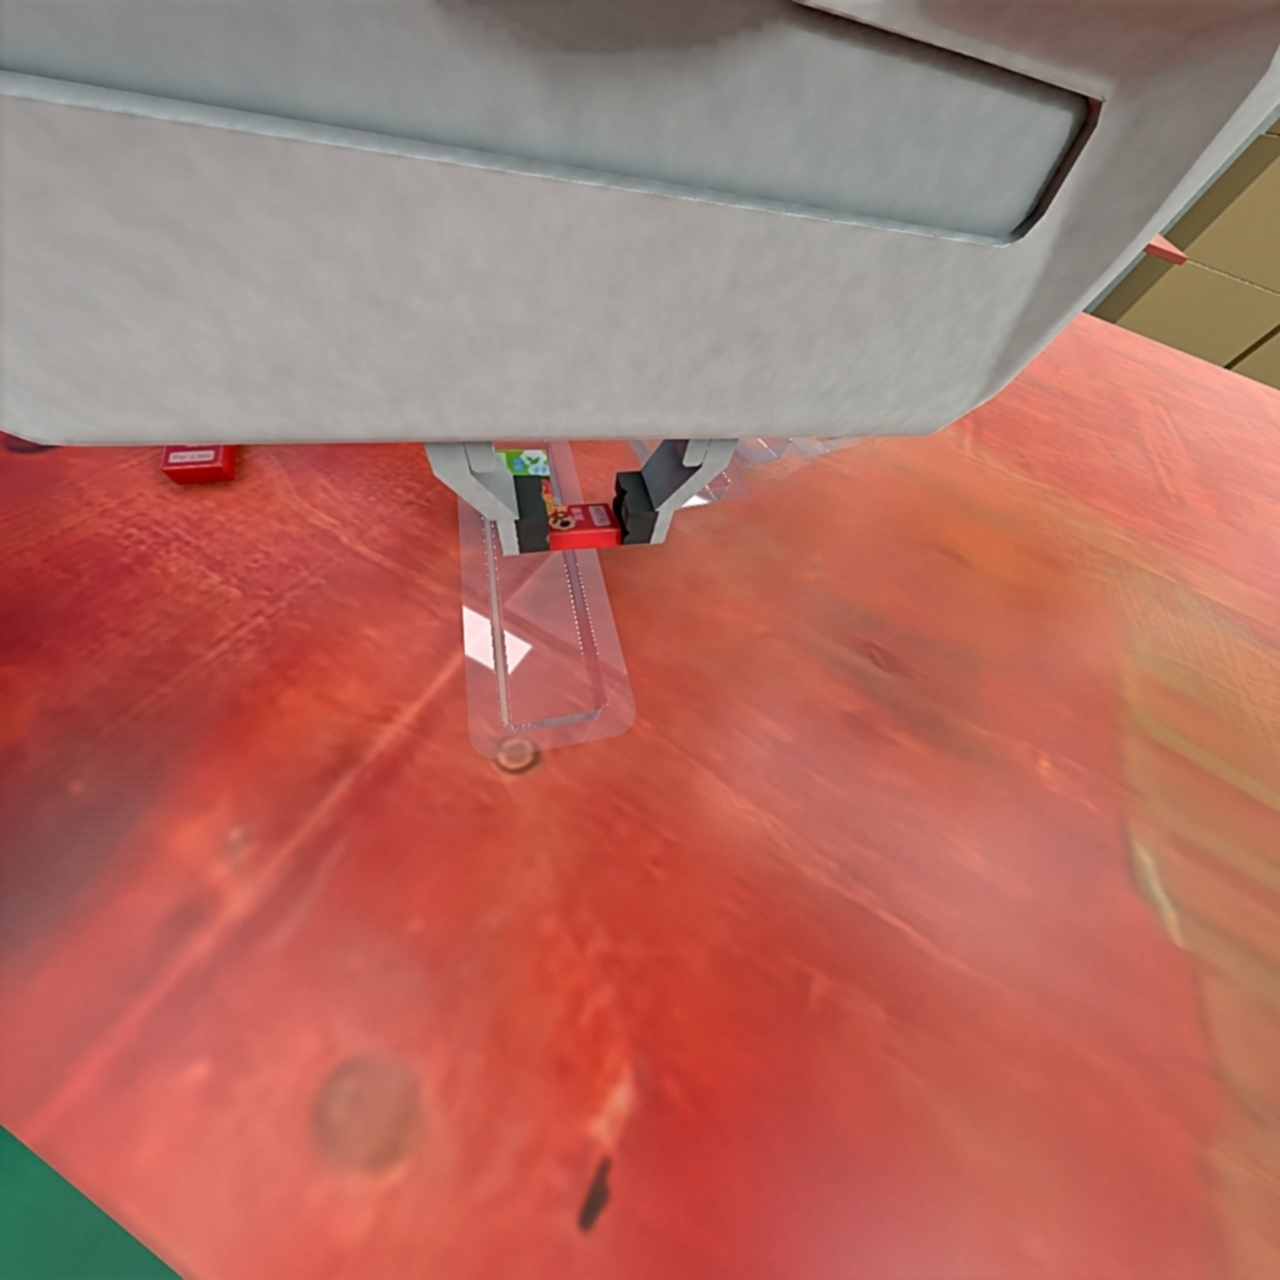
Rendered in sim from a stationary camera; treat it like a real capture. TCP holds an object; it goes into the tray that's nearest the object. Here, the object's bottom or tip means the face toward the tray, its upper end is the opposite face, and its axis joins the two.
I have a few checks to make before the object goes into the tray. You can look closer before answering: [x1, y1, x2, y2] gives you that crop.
[320, 400, 790, 870]
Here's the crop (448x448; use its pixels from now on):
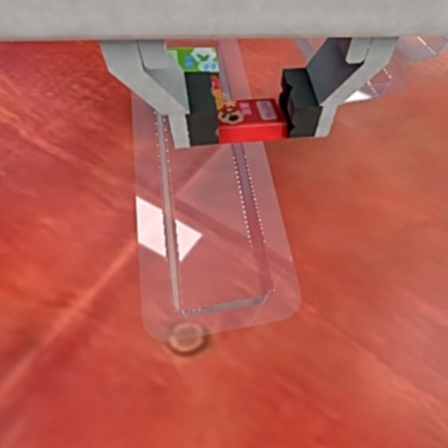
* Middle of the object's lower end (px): (250, 128)
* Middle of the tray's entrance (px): (201, 143)
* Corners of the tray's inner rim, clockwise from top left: (149, 38), (218, 39), (274, 294), (173, 311)
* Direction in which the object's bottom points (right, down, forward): [-0.12, 0.64, 0.76]
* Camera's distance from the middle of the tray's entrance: 14.5 cm
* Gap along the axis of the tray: 5 mm
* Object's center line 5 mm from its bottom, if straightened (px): (250, 117)
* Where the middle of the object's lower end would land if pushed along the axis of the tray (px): (249, 138)
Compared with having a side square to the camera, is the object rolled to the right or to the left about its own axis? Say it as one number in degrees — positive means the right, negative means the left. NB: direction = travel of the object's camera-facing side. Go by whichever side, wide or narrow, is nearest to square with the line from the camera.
10.3
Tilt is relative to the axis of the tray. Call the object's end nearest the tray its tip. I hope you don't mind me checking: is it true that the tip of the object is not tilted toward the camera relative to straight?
No
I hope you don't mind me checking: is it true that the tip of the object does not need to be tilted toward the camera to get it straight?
Yes
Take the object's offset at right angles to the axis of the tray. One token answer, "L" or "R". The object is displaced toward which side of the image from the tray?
R
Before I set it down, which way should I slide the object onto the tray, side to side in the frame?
Left
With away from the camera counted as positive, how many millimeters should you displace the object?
-4 mm
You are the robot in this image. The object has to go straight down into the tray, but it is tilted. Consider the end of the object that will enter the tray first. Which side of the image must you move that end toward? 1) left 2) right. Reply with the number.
1
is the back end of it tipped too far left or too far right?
left
